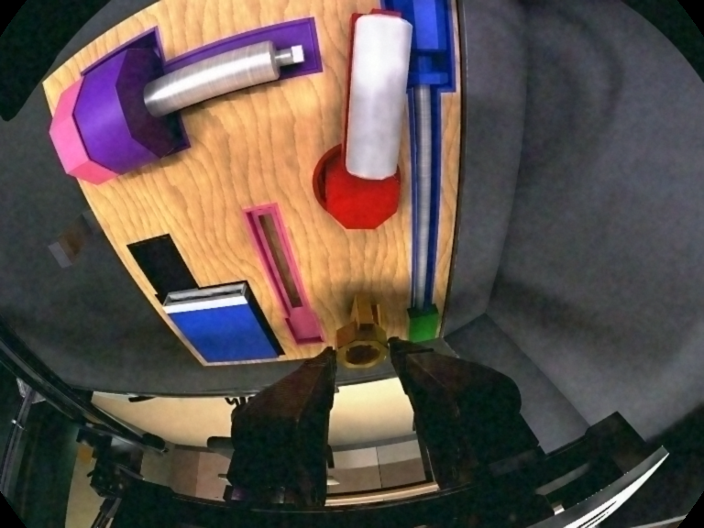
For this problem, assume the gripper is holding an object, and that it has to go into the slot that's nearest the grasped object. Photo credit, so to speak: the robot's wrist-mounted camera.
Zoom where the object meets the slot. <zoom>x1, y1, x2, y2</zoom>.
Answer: <zoom>290, 260, 420, 390</zoom>
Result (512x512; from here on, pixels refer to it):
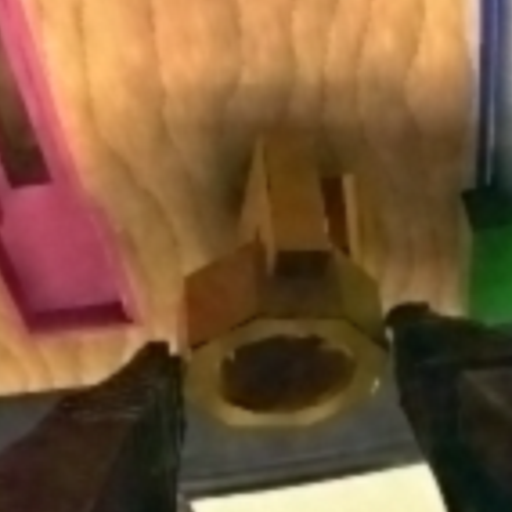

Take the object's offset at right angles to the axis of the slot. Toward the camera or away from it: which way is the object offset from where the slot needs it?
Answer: Toward

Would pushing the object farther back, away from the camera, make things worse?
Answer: No

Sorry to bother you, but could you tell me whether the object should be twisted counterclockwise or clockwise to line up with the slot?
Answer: Counterclockwise

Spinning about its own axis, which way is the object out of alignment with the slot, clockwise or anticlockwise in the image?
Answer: It's out clockwise.

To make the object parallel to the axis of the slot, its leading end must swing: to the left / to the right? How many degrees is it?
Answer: 1 degree left

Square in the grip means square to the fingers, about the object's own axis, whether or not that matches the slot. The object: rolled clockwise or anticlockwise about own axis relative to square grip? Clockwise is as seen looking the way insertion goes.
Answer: clockwise
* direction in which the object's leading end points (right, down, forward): [-0.08, -0.63, 0.78]
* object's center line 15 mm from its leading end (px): [274, 296]
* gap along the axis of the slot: 1 mm
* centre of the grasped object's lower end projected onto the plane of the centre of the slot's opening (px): [264, 208]
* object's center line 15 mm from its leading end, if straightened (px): [276, 297]
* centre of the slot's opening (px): [333, 261]
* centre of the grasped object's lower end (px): [264, 213]
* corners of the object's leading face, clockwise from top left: [259, 123], [310, 126], [269, 290], [224, 288]
